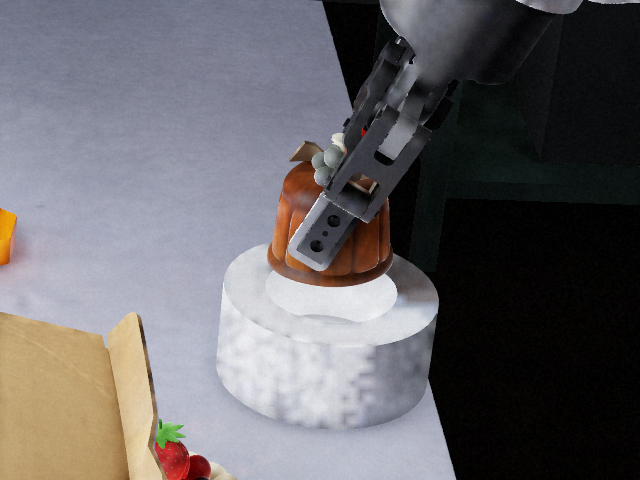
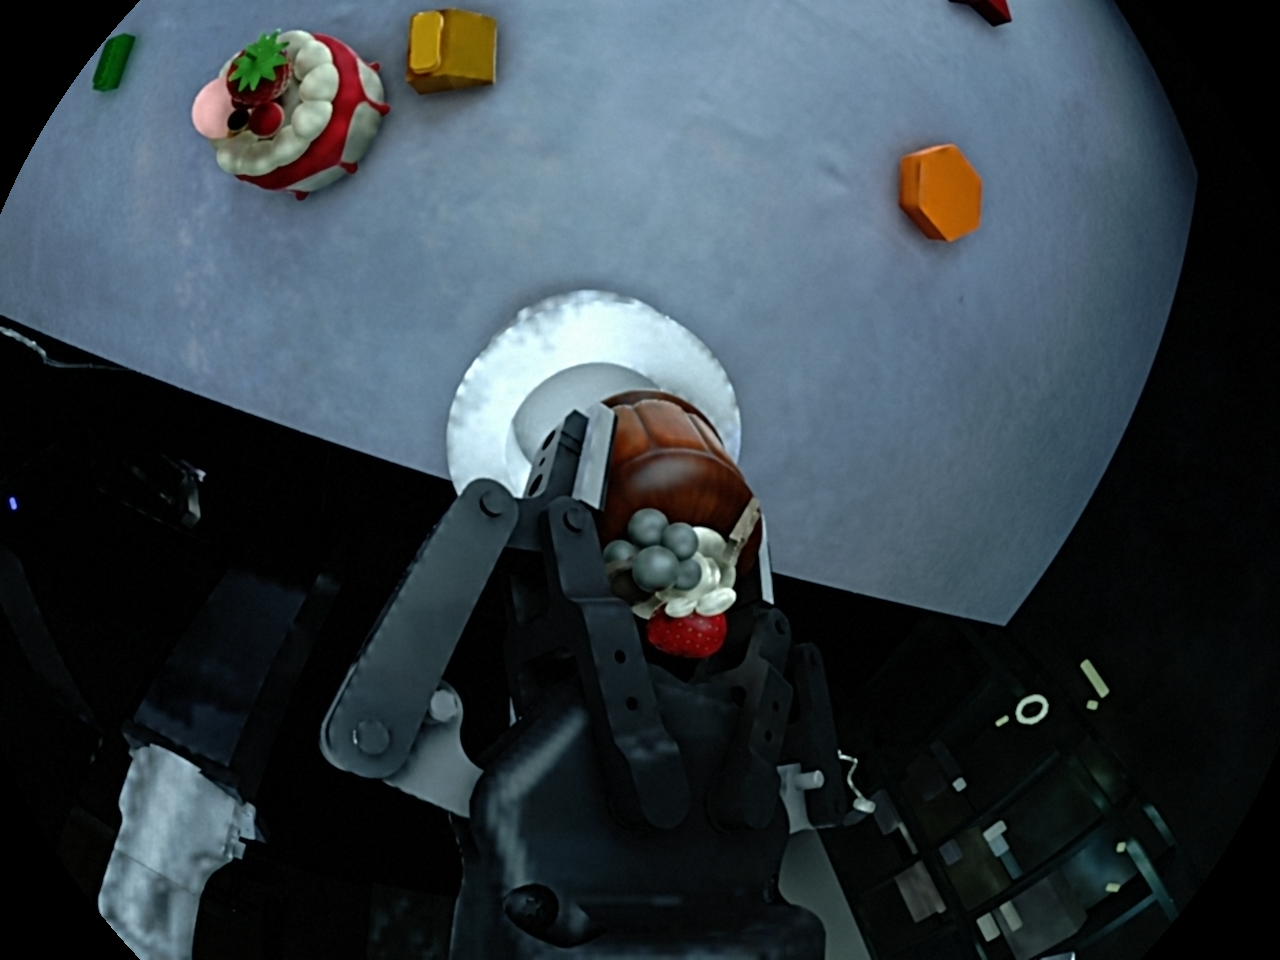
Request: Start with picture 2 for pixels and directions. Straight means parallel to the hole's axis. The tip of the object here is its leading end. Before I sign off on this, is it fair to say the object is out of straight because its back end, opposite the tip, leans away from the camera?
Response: No

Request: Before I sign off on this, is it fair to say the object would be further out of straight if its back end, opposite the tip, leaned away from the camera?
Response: No

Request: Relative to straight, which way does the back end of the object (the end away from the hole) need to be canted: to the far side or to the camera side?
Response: Far side

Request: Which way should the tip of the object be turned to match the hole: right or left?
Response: Right

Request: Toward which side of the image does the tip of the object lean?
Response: Left

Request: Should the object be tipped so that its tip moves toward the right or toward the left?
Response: Its tip should move toward the right.

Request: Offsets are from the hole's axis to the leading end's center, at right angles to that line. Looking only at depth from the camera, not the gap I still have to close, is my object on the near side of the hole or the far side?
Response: It's on the far side.

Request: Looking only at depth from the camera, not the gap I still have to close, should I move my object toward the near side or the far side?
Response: Toward the near side.

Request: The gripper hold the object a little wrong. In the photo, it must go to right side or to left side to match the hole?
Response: Left side

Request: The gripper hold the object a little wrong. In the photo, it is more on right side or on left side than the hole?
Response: Right side
